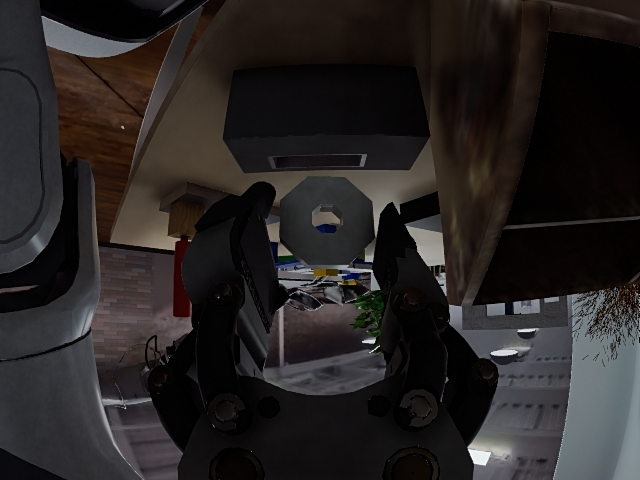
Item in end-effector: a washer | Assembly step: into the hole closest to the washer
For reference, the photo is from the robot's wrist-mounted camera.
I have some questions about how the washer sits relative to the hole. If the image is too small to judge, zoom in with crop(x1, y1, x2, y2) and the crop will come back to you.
crop(250, 100, 440, 290)
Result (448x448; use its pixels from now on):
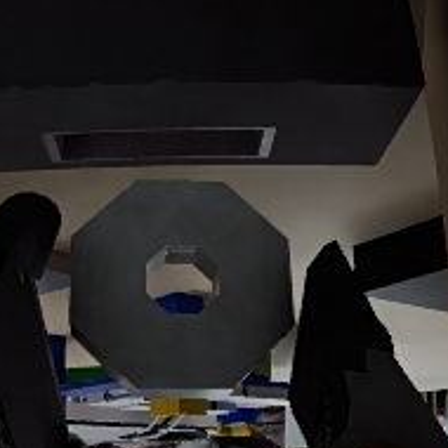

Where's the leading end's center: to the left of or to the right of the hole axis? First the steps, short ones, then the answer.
Leading end at (178, 190), hole at (158, 144)
Gap along the axis ≈ 15.2 mm
Pushed straight in, it lands at (176, 121)
Its miss has a component of 18.2 px to the right
Scale that way ≈ 4.81 px/mm
Offset = 18.2 / 4.81 = 3.8 mm
Answer: right

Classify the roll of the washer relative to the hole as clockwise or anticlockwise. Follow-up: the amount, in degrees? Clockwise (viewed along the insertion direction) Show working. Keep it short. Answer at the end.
Across its leading end, its midline runs from (127, 189) to (228, 191)
Matched to the hole, that would run from (128, 191) to (228, 189)
So it's rolled about 5° clockwise
Answer: clockwise, 5 degrees

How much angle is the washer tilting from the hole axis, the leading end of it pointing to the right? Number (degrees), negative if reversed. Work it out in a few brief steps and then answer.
Leading end at (178, 190)
30 mm back along its center line: (181, 339)
If it were straight, that would be at (181, 342)
The difference has a component of 0.0 px to the right
At about 5.51 px/mm, that's 0.0 / 5.51 = 0.0 mm
Its rear end leans asin(0.0 / 30) = 0° that way
Answer: 0

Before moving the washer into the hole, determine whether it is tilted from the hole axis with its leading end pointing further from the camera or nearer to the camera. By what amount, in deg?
further, 5 degrees

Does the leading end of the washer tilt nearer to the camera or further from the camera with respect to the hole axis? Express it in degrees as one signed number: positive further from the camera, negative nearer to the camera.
+5

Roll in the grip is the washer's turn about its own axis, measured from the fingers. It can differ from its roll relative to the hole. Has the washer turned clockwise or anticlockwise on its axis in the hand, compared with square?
clockwise

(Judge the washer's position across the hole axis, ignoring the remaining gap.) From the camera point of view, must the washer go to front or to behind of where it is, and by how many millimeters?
To behind, 10.3 mm

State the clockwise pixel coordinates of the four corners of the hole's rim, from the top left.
(52, 134), (264, 129), (258, 155), (62, 160)

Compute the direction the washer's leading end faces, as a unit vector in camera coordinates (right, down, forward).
[-0.01, -0.96, 0.28]

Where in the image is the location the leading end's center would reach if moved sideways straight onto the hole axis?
(159, 209)
